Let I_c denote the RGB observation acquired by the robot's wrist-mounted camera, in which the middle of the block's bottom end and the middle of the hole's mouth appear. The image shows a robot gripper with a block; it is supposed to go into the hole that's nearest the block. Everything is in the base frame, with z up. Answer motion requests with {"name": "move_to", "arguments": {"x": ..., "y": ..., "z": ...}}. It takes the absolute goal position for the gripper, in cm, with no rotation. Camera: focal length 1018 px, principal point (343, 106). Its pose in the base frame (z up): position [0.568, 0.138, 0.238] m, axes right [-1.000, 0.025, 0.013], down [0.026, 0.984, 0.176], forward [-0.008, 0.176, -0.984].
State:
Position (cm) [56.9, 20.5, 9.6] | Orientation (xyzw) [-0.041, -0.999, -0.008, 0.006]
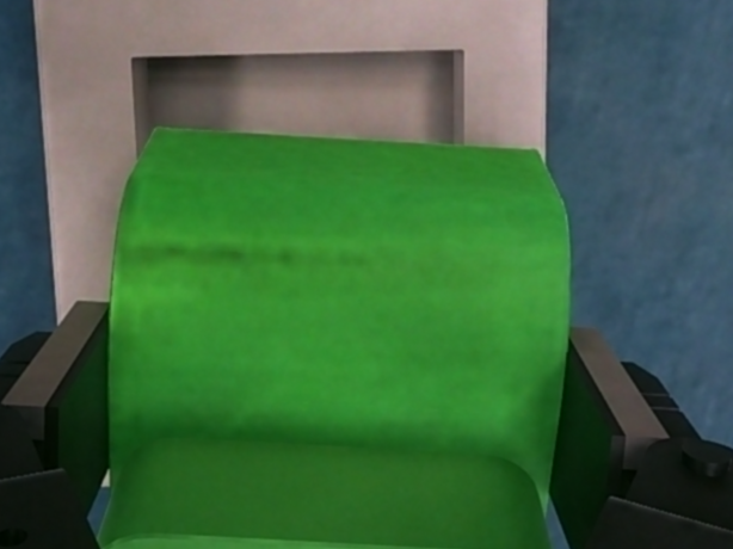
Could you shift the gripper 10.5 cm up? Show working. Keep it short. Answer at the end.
Now at [56.9, 20.5, 9.6]
Move by [0.0, 0.0, 10.5]
x: 56.9 + 0.0 = 56.9
y: 20.5 + 0.0 = 20.5
z: 9.6 + 10.5 = 20.1
=> {"name": "move_to", "arguments": {"x": 56.9, "y": 20.5, "z": 20.1}}
